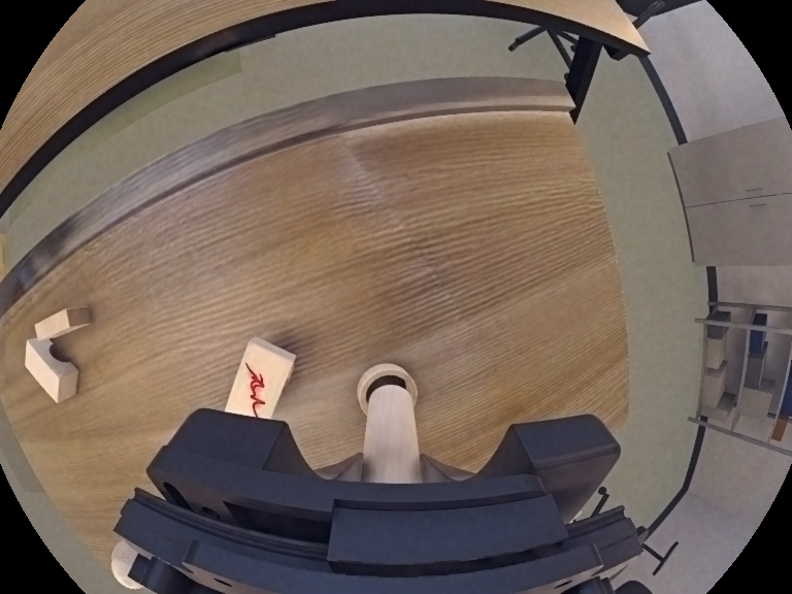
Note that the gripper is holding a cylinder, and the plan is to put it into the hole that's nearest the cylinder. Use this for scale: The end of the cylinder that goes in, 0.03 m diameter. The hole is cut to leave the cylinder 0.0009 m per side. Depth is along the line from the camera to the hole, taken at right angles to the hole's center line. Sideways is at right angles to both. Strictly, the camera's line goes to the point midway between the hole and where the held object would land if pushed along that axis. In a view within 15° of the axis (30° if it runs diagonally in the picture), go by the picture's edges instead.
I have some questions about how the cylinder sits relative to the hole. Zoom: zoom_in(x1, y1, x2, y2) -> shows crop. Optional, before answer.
zoom_in(330, 350, 500, 520)
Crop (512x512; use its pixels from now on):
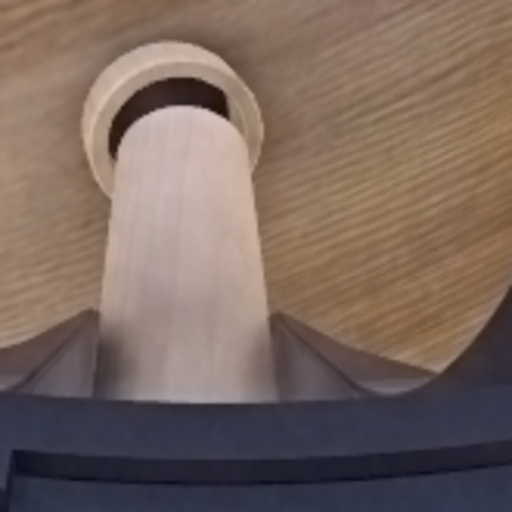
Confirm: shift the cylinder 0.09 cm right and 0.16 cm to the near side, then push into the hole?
Not yet. Swing the cylinder's back end 15° right and 5° to the near side, pivoting on its leading end. Then make that move, and guide it straight in.
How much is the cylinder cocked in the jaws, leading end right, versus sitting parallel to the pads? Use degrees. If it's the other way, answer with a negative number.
0
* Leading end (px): (182, 161)
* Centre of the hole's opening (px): (177, 142)
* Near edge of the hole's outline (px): (146, 84)
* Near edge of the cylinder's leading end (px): (154, 111)
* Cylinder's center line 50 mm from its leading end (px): (183, 310)
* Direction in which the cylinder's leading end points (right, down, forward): [-0.02, -0.23, 0.97]
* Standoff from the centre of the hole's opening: 0.70 cm
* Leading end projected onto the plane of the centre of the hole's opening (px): (176, 150)
